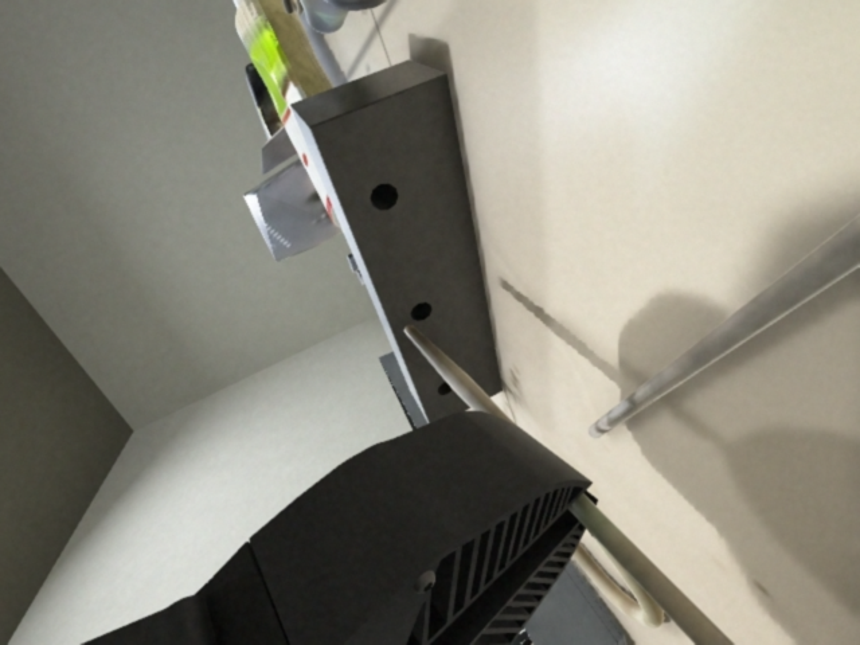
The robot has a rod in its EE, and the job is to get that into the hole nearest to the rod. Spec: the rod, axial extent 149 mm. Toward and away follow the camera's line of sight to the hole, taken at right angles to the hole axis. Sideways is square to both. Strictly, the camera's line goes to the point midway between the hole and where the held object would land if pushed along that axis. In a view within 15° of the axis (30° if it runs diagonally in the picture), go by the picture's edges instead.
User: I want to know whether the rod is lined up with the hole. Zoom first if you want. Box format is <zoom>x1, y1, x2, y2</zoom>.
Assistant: <zoom>340, 280, 480, 420</zoom>
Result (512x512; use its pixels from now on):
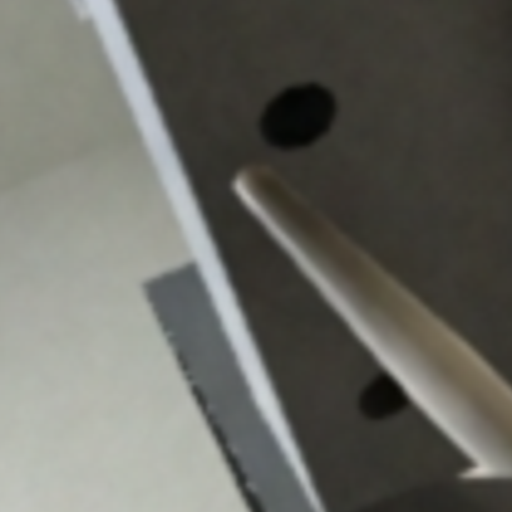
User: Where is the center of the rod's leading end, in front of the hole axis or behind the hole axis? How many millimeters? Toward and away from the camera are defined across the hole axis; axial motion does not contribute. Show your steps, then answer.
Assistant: Leading end at (252, 180), hole at (298, 117)
Gap along the axis ≈ 10.3 mm
Pushed straight in, it lands at (217, 125)
Its miss has a component of 38.3 px toward the viewer
Scale that way ≈ 6.83 px/mm
Offset = 38.3 / 6.83 = 5.6 mm
So: 5.6 mm in front
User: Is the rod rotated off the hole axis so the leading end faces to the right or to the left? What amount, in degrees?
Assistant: 7° left
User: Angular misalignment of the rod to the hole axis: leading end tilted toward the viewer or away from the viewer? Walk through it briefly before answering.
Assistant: If it were straight, the rod would be seen about 43° from end-on
It's seen about 39° from end-on
Its back end leans 43 - 39 = 4° toward the viewer, so its leading end points away from the viewer
So: Away
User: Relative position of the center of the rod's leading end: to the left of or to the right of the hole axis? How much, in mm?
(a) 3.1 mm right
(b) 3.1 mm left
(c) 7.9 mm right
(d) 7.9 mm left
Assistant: d
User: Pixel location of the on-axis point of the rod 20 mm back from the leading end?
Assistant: (346, 276)
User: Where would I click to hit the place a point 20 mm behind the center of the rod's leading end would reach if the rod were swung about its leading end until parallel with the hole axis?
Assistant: (332, 303)
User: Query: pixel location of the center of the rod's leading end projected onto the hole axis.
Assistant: (337, 170)
